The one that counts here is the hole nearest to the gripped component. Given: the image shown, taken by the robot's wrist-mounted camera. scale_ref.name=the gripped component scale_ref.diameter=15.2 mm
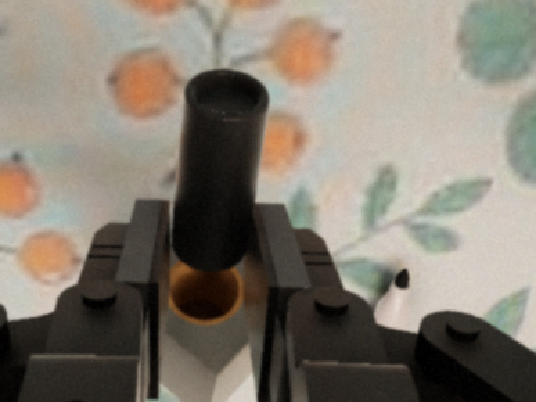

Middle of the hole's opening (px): (204, 288)
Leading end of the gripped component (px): (209, 243)
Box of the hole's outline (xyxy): [169, 258, 238, 320]
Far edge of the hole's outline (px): (208, 258)
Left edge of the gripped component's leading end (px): (171, 238)
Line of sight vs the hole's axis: 28°
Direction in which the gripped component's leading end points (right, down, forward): [-0.04, 0.60, 0.80]
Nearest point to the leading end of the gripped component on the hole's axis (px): (211, 235)
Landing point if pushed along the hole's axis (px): (201, 295)
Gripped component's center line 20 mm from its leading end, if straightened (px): (217, 184)

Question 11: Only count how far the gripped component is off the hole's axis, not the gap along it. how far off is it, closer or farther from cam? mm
closer, 2.0 mm

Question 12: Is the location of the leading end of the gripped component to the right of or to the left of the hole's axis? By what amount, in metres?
0.0003 m left

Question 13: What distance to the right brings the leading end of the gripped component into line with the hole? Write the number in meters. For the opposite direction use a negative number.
0.0003

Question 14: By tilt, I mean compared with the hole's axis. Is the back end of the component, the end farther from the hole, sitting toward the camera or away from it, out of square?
Away from it

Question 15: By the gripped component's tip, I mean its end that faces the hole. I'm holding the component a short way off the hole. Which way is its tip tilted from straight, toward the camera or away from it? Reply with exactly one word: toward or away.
toward
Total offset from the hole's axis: 0.0020 m
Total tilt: 10°
